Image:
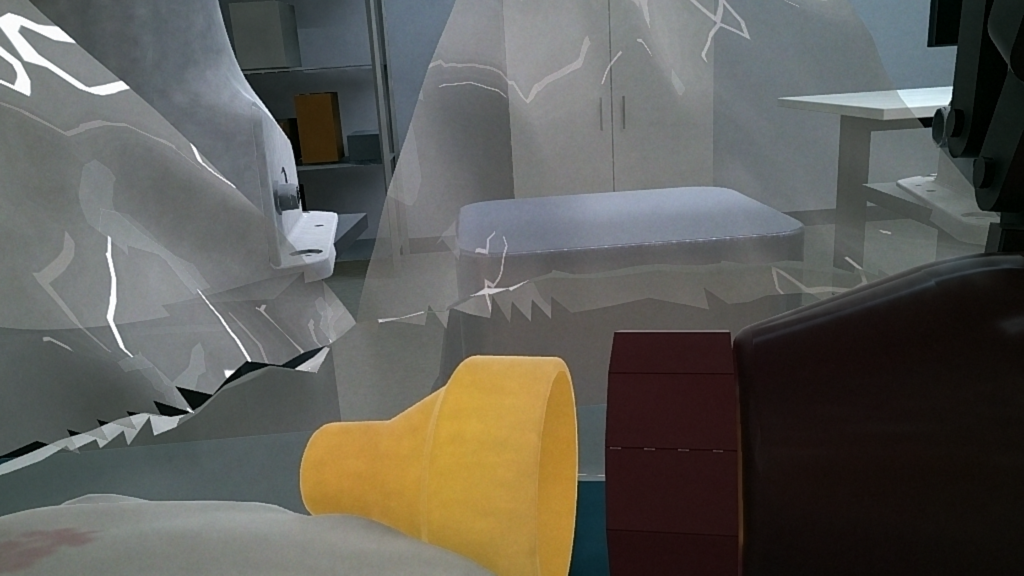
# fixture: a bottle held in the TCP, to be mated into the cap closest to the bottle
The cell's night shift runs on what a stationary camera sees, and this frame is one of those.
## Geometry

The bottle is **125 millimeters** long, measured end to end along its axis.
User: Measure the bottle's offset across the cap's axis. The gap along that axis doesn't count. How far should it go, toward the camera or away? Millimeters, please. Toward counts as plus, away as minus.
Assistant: -22.6 mm
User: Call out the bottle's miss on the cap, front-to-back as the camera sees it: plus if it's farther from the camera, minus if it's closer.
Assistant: -22.6 mm
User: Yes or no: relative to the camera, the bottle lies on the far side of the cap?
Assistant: No
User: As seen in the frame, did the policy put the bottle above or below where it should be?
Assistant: Above
